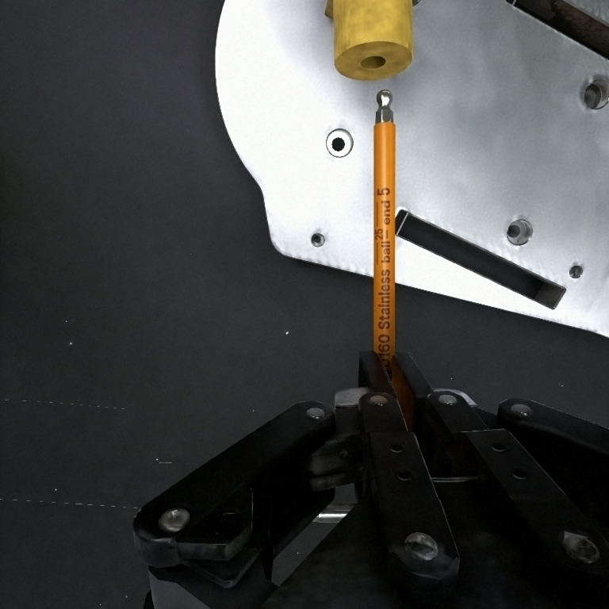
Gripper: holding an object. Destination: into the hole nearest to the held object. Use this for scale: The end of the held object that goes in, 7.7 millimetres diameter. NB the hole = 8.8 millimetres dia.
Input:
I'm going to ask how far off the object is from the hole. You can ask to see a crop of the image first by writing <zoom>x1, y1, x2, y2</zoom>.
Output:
<zoom>310, 20, 460, 170</zoom>
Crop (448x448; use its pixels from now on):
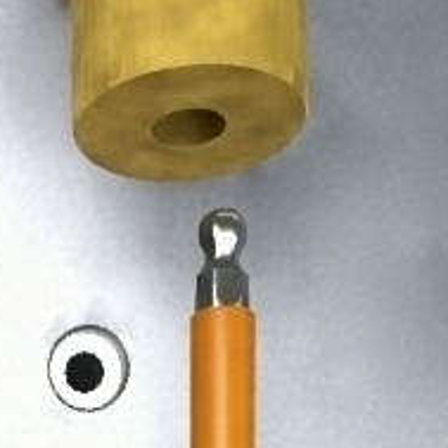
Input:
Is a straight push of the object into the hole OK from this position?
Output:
No. Tilt the object's tail end 4 degrees toward the camera, pivoting on its leading end. Shift the object 3.8 mm left. Then guide it straight in.
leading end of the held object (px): [222, 213]
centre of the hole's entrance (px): [189, 127]
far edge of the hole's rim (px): [189, 145]
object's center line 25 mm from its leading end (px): [222, 427]
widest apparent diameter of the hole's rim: 75 px
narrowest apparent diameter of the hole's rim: 37 px
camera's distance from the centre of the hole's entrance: 18.9 cm
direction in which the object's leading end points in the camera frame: [-0.01, -1.00, -0.08]
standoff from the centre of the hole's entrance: 10.6 mm
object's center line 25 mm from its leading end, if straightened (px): [226, 423]
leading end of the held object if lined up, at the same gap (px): [190, 216]
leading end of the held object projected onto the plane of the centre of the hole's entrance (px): [221, 124]
